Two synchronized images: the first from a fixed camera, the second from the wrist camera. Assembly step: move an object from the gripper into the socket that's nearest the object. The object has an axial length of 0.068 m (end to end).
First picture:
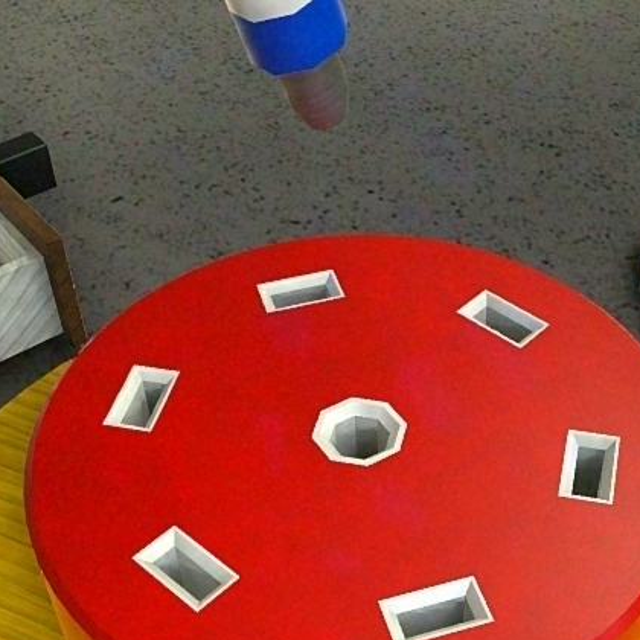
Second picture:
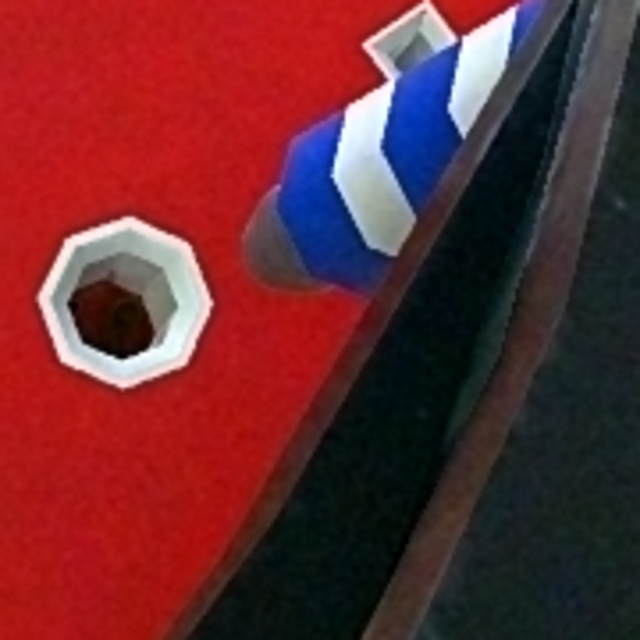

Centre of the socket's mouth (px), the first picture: (359, 430)
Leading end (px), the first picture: (328, 117)
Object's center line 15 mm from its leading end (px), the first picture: (290, 17)
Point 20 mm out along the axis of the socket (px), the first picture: (356, 334)
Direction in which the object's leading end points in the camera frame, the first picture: [0.27, 0.59, 0.76]
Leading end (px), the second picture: (276, 252)
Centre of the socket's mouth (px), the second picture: (126, 301)
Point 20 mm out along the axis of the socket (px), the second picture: (171, 245)
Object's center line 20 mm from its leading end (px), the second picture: (426, 170)
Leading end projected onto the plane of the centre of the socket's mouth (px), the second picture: (141, 396)
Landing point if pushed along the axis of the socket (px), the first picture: (341, 395)

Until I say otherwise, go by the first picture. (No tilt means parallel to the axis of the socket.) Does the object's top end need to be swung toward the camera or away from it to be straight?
The top end needs to be swung away from the camera.

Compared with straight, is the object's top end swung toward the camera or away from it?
The top end is swung toward the camera.

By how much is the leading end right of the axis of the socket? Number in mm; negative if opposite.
-2.6

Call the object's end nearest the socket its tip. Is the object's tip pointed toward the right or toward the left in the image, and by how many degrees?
Toward the right, 15.3°

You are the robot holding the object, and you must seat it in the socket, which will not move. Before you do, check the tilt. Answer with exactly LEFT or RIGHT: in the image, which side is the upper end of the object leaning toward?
LEFT

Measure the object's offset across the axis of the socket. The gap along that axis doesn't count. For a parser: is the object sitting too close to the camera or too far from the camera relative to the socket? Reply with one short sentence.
It is too far from the camera.

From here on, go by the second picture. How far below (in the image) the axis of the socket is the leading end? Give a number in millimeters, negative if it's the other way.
8.1

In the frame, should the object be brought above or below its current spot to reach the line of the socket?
Above
